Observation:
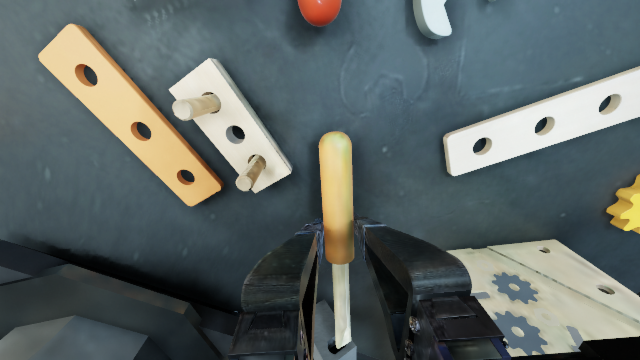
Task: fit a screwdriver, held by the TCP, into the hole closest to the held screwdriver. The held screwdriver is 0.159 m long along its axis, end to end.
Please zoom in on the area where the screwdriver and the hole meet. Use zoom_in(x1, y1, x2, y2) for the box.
zoom_in(300, 260, 400, 360)
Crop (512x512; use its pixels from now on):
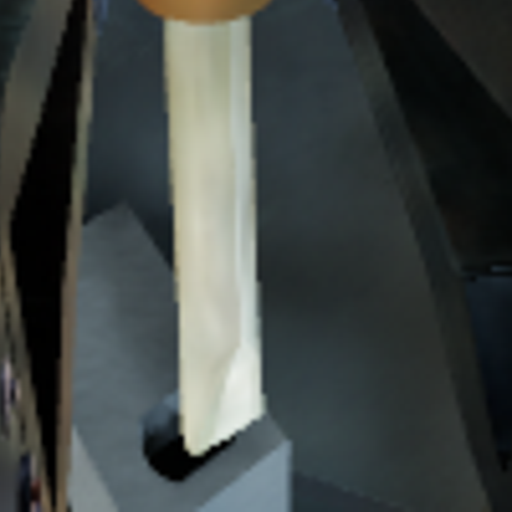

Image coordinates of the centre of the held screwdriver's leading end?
[223, 429]

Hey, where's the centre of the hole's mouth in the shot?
[187, 428]

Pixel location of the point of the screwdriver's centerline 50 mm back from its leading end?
[211, 146]

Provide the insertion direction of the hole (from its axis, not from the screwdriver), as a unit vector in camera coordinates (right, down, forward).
[0.07, 0.90, 0.43]

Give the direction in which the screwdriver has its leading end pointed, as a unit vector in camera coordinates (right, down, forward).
[0.06, 0.97, 0.24]

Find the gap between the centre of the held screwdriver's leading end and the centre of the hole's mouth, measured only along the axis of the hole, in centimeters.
0.8 cm

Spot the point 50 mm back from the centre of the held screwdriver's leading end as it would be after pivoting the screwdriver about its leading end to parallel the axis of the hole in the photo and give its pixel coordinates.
[214, 208]

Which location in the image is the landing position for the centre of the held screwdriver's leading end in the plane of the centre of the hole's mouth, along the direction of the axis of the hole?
[224, 459]

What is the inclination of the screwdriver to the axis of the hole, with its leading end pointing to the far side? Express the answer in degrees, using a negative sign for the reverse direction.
-11

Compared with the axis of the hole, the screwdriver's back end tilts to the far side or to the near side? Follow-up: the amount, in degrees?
Far side, 11°

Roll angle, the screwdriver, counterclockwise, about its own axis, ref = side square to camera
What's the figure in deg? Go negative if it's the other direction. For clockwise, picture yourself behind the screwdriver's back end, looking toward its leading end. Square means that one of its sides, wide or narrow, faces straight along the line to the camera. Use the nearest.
33

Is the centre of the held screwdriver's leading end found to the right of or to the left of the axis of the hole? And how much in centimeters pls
Right, 0.5 cm

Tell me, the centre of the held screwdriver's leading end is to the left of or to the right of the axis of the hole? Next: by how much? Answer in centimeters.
Right, 0.5 cm

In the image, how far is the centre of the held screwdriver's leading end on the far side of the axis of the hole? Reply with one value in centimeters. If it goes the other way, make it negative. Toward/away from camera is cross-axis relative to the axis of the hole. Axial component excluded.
-0.4

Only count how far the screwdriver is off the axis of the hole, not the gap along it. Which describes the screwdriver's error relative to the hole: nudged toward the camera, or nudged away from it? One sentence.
It's nudged toward the camera.
